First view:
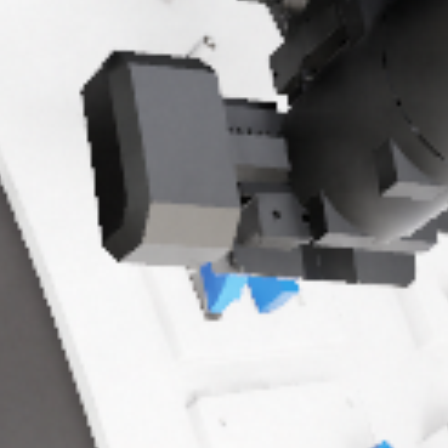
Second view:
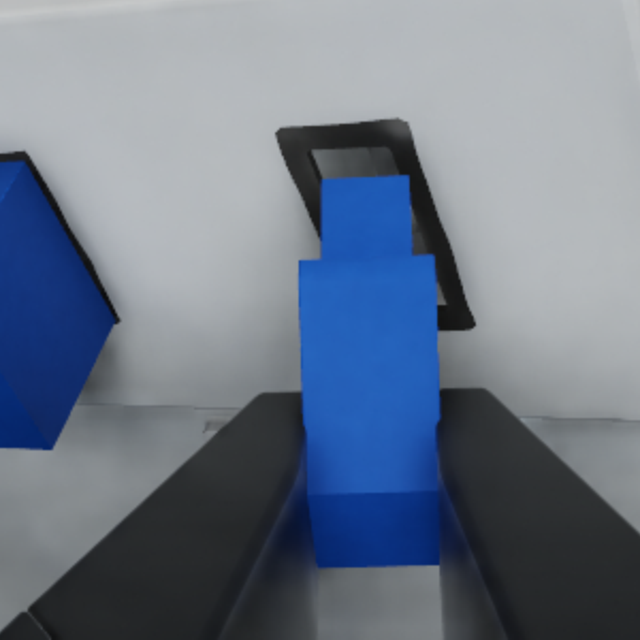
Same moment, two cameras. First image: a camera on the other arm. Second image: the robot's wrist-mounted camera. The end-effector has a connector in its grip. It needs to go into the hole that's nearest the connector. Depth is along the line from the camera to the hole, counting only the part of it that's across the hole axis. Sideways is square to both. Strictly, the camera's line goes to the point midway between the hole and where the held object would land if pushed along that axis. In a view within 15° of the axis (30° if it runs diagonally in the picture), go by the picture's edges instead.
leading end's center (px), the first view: [211, 290]
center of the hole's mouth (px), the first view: [203, 290]
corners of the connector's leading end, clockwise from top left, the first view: [199, 268], [213, 269], [223, 312], [209, 311]
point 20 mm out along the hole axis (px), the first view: [235, 264]
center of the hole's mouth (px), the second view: [379, 234]
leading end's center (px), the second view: [369, 257]
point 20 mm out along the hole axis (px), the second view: [313, 418]
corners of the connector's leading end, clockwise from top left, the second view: [321, 179], [409, 175], [413, 327], [334, 330]
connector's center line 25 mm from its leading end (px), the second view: [376, 522]
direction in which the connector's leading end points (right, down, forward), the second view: [0.01, -0.74, 0.67]
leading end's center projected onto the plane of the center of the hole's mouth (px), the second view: [385, 212]
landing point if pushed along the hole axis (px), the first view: [203, 296]
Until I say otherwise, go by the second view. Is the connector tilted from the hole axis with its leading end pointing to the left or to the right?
left
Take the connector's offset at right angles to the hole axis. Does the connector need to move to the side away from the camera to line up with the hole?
Yes
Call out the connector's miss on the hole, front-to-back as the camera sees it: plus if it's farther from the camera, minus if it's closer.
-3 mm
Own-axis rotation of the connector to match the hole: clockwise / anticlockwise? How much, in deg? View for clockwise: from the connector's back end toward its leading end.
anticlockwise, 15°
